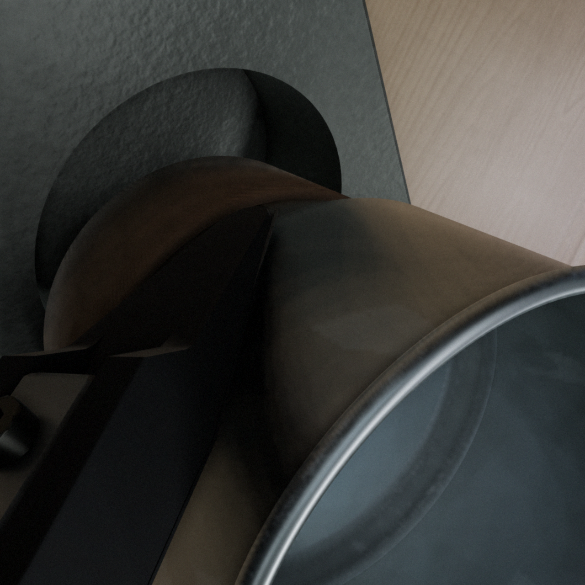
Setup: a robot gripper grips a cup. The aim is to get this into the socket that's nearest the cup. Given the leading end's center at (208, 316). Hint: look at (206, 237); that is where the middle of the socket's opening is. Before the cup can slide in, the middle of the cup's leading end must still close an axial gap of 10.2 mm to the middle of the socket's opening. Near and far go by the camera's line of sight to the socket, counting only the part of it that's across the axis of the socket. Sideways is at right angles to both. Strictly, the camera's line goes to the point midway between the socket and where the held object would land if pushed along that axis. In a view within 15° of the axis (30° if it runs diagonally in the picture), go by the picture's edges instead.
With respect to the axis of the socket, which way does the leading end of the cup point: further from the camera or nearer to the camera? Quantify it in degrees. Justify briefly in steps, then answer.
If it were straight, the cup would be seen about 45° from end-on
It's seen about 34° from end-on
Its rear end leans 45 - 34 = 11° nearer to the camera, so its leading end points further from the camera
Answer: further, 11 degrees
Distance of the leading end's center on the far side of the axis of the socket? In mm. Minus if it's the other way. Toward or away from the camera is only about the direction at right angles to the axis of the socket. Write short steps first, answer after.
Leading end at (208, 316), socket at (206, 237)
Gap along the axis ≈ 10.2 mm
Pushed straight in, it lands at (186, 291)
Its miss has a component of 25.7 px further from the camera
Scale that way ≈ 3.48 px/mm
Offset = 25.7 / 3.48 = 7.4 mm
Answer: 7.4
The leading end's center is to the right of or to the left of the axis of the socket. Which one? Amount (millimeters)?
left, 11.2 mm
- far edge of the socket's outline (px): (279, 319)
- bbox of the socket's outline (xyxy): [34, 67, 341, 375]
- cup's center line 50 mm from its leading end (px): (345, 436)
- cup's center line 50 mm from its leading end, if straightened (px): (353, 477)
